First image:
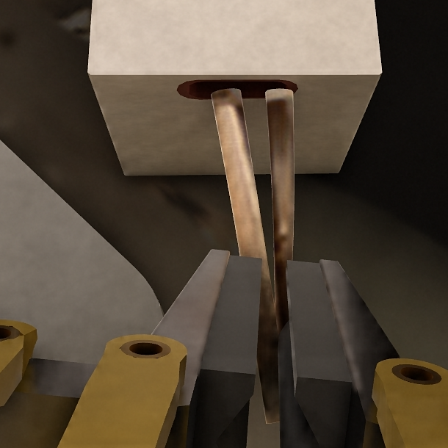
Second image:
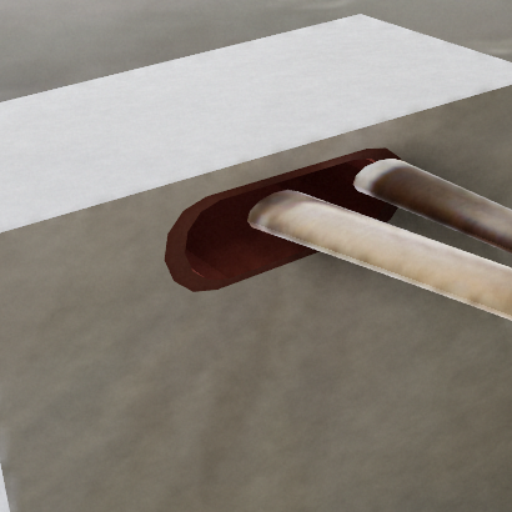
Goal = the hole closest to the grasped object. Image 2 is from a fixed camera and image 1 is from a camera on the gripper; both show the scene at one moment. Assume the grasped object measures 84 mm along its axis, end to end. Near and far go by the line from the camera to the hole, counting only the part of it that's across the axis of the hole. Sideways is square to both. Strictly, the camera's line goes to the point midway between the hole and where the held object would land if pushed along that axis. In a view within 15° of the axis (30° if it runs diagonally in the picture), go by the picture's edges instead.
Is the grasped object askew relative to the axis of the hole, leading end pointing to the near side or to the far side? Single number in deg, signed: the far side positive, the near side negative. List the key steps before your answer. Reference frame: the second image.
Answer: Leading end at (323, 191)
20 mm back along its center line: (439, 236)
If it were straight, that would be at (429, 247)
The difference has a component of 3.6 px to the far side
At about 7.12 px/mm, that's 3.6 / 7.12 = 0.5 mm
Its back end leans asin(0.5 / 20) = 1° that way, so its leading end points to the near side
=> -1
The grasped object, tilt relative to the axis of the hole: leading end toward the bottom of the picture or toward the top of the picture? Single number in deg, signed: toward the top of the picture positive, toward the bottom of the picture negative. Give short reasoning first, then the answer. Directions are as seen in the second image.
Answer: Leading end at (323, 191)
20 mm back along its center line: (439, 236)
If it were straight, that would be at (429, 247)
The difference has a component of 13.6 px toward the top of the picture
At about 9.73 px/mm, that's 13.6 / 9.73 = 1.4 mm
Its back end leans asin(1.4 / 20) = 4° that way, so its leading end points toward the bottom of the picture
=> -4
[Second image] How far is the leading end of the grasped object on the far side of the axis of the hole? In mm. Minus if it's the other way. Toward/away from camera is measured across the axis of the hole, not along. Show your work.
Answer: The second image: leading end at (323, 191), hole at (291, 218)
The first image: leading end at (251, 90), hole at (237, 89)
Let g be the gap along the axis, d the offset away from the second image's camera, and s the offset downward in the second image
s ≈ -4.6 mm
In the second image it looks 1.7 mm out along the axis: 0.61 g + 0.79 d + 0.02 s = 1.7
In the first image it looks 0.1 mm out along the axis: 0.89 g + 0.31 d + 0.35 s = 0.1
Solving: g = 1.5 mm, d = 1.1 mm
=> 1.1
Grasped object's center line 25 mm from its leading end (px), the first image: (260, 175)
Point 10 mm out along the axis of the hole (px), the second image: (339, 246)
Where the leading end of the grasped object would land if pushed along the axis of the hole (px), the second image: (316, 187)
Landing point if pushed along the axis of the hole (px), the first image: (251, 84)
